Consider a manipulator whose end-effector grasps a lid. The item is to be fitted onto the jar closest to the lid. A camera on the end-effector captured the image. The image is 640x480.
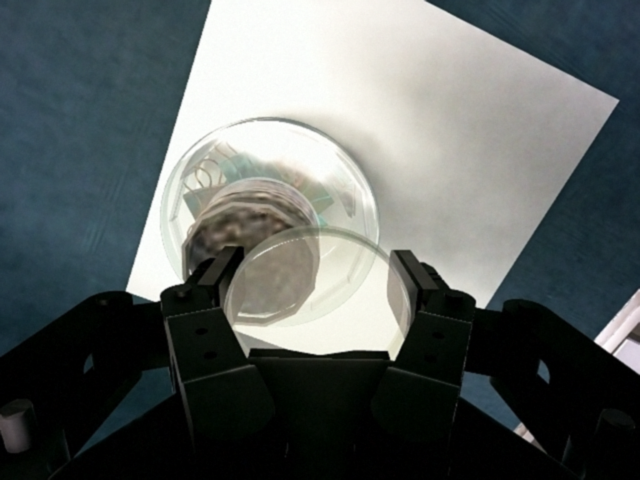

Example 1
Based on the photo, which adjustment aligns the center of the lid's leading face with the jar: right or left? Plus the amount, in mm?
Left, 26 mm

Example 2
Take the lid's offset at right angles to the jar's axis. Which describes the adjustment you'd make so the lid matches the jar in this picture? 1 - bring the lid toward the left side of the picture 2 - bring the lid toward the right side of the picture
1
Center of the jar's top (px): [249, 267]
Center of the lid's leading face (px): [317, 308]
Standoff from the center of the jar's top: 23 mm
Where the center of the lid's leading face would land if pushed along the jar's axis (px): [317, 279]
